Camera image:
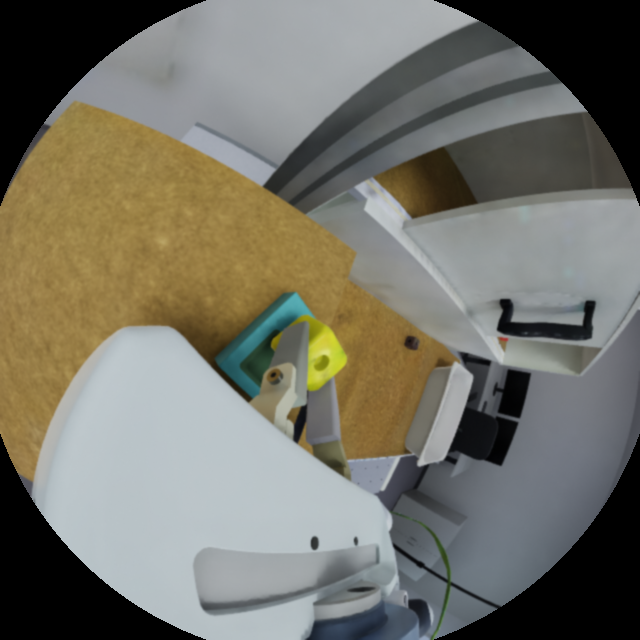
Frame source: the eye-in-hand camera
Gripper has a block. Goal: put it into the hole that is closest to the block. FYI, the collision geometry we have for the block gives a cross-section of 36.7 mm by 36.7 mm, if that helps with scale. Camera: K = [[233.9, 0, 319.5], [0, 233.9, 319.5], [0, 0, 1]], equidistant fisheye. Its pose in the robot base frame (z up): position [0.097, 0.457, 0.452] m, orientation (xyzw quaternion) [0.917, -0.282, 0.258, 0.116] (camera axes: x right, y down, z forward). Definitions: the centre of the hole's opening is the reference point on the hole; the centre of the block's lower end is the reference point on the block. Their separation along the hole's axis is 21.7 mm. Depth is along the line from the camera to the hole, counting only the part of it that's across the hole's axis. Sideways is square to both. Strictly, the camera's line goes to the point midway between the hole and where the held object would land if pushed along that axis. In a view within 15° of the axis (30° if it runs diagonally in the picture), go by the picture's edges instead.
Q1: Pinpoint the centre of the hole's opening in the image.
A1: (274, 365)

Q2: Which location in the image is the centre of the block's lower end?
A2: (297, 342)

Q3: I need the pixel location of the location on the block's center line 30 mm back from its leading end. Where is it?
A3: (317, 359)

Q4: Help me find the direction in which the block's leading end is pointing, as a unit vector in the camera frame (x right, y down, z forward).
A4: [-0.52, -0.30, 0.80]

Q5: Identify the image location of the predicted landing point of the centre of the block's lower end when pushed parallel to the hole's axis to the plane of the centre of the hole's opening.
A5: (286, 338)

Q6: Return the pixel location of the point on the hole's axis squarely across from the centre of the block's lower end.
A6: (284, 371)

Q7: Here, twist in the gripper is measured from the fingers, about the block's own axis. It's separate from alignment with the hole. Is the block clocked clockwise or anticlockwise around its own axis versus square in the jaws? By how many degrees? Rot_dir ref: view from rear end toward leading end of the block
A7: Anticlockwise, 2 degrees

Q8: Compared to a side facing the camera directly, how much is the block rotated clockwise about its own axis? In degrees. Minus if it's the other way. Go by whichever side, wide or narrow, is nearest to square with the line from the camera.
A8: 11

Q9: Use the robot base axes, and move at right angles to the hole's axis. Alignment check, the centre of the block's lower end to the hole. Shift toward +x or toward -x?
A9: -x

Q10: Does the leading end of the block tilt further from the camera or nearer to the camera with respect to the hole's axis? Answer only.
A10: Nearer

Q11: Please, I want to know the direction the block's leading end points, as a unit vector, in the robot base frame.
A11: [0.13, 0.19, -0.97]

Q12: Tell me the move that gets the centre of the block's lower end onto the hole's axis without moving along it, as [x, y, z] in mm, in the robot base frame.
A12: [-21.8, -12.1, 0.0]

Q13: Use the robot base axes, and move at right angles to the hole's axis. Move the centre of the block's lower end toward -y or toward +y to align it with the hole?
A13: -y

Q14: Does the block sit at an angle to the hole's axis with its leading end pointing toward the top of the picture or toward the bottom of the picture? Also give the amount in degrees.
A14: Up, 12 degrees
